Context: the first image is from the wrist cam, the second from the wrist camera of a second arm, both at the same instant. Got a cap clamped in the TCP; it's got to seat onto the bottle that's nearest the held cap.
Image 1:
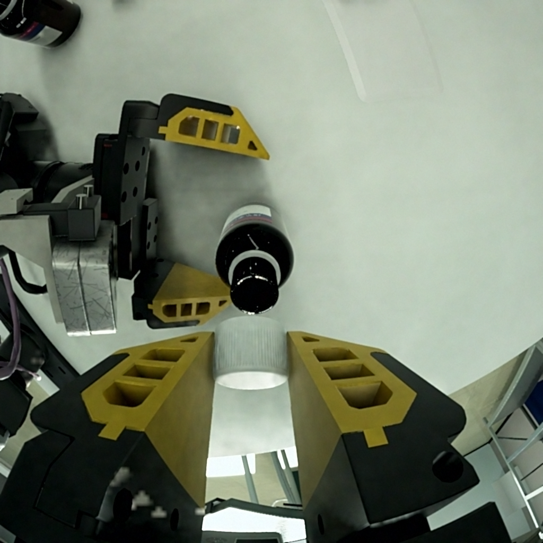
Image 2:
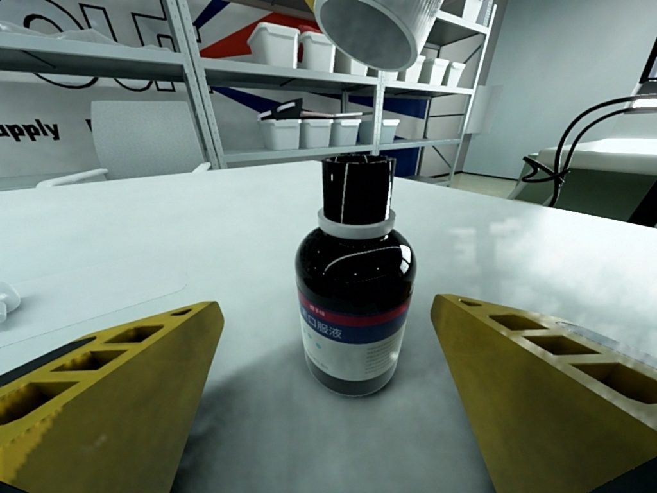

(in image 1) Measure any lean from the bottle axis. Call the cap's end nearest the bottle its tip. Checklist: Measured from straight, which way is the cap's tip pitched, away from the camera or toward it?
The tip is pitched 23.9° toward the camera.
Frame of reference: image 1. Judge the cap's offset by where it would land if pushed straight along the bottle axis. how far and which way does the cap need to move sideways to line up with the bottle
1.6 mm right
